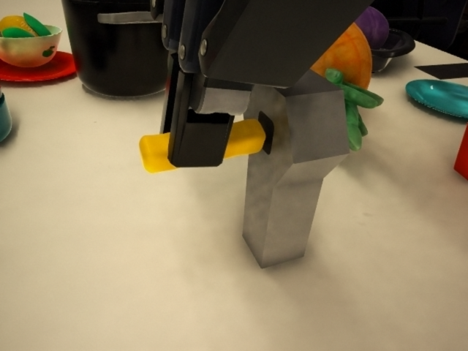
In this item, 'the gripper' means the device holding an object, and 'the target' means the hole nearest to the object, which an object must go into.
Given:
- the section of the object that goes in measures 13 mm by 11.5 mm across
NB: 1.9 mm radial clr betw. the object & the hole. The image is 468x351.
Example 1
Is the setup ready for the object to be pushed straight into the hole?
Not yet. Roll the object 19.5 deg counterclockwise, as seen from its tail end. Then guide it straight in.
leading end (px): [261, 134]
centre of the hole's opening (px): [264, 132]
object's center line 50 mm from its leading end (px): [147, 155]
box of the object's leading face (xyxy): [254, 117, 269, 151]
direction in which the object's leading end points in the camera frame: [0.93, -0.20, 0.32]
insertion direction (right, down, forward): [0.93, -0.18, 0.33]
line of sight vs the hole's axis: 64.6 deg
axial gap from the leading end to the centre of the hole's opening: 1.6 mm
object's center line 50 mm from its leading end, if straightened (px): [146, 152]
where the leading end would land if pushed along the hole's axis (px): [265, 134]
